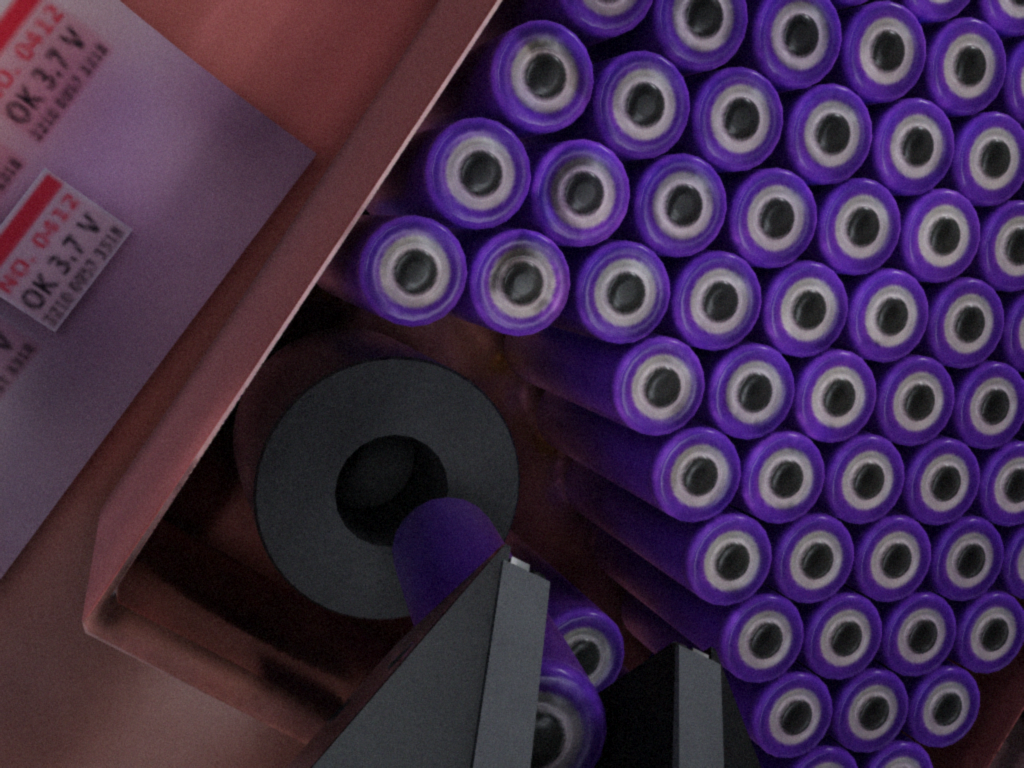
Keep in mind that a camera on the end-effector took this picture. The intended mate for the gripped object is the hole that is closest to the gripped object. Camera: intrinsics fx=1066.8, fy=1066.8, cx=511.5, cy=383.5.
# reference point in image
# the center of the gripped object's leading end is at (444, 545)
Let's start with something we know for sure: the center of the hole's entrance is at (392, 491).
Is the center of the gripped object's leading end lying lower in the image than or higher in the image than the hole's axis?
Lower

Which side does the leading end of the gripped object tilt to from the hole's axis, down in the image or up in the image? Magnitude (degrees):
Up, 2 degrees

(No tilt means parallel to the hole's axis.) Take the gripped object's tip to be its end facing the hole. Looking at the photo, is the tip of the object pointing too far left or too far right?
It's pointing too far right.

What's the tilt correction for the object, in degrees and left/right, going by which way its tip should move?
6° left

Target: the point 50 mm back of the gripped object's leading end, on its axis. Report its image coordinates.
(506, 681)

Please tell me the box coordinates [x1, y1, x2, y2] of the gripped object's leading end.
[392, 496, 494, 594]

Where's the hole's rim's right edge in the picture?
(448, 486)

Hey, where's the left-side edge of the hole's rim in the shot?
(334, 496)

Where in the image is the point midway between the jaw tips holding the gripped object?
(548, 672)

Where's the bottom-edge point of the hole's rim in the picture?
(393, 546)

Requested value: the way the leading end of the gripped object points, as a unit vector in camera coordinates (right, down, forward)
[-0.22, -0.20, 0.96]

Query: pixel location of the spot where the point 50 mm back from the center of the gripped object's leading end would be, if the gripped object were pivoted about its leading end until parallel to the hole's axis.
(544, 660)

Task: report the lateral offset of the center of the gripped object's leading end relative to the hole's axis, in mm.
9.2 mm
